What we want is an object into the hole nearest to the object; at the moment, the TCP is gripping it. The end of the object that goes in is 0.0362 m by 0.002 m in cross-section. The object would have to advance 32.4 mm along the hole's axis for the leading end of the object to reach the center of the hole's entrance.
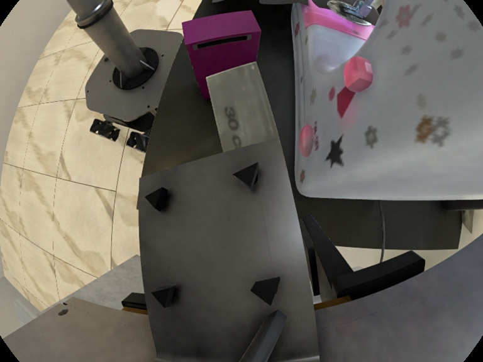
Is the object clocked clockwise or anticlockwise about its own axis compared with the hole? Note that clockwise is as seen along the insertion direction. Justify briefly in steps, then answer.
Across its leading end, its midline runs from (206, 77) to (256, 61)
Matched to the hole, that would run from (204, 74) to (256, 64)
So it's rolled about 14° anticlockwise
=> Anticlockwise
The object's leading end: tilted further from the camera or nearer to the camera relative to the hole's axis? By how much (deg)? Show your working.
If it were straight, the object would be seen about 54° from end-on
It's seen about 60° from end-on
Its back end leans 60 - 54 = 6° further from the camera, so its leading end points nearer to the camera
=> Nearer, 6°
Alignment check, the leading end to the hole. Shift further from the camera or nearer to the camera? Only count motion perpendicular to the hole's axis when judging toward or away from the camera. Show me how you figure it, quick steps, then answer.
Leading end at (230, 69), hole at (222, 41)
Gap along the axis ≈ 32.4 mm
Pushed straight in, it lands at (221, 38)
Its miss has a component of 3.3 px nearer to the camera
Scale that way ≈ 0.84 px/mm
Offset = 3.3 / 0.84 = 3.9 mm
=> Further
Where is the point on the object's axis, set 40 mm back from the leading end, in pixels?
(245, 122)
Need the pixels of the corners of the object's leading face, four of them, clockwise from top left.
(205, 77), (255, 61), (256, 62), (206, 78)
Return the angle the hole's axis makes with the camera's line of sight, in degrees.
46°
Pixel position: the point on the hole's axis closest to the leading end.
(231, 72)
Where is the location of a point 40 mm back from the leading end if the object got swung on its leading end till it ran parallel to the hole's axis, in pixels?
(245, 120)
